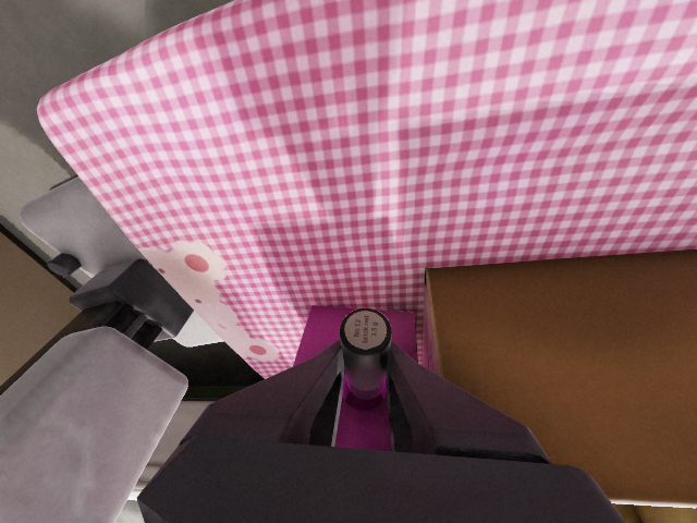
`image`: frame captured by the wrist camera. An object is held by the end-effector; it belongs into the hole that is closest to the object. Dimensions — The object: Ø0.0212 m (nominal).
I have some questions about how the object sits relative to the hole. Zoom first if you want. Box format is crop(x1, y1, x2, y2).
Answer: crop(260, 280, 450, 470)
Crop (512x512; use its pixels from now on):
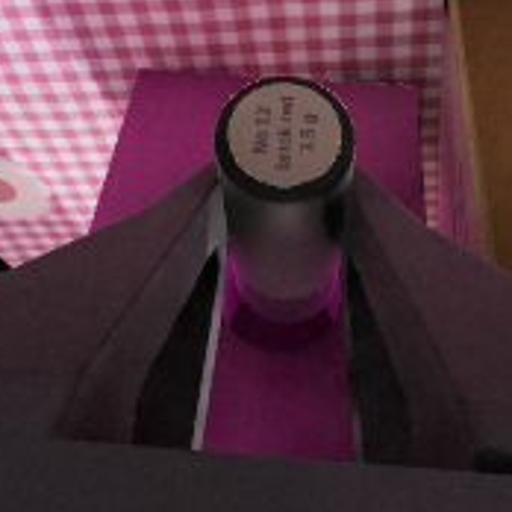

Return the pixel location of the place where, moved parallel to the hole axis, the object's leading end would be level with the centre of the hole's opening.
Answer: (286, 286)

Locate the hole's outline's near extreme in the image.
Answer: (282, 352)

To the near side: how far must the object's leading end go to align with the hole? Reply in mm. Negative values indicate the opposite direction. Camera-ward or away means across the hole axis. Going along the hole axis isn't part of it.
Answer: -0.2

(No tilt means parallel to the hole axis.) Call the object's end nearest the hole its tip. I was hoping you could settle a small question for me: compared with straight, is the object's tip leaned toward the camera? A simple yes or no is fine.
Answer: No

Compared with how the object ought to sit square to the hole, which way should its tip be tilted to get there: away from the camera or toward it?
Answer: Toward it

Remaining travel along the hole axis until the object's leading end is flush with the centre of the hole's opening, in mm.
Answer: 9.1 mm

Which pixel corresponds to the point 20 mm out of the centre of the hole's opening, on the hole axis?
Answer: (276, 238)

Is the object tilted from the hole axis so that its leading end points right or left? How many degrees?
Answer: 1° left

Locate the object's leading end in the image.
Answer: (285, 265)

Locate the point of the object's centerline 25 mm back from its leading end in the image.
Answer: (285, 213)

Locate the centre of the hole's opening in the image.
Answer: (279, 285)

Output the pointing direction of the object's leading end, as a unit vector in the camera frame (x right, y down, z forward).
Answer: [0.05, 0.69, 0.72]

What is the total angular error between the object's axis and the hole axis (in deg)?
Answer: 6
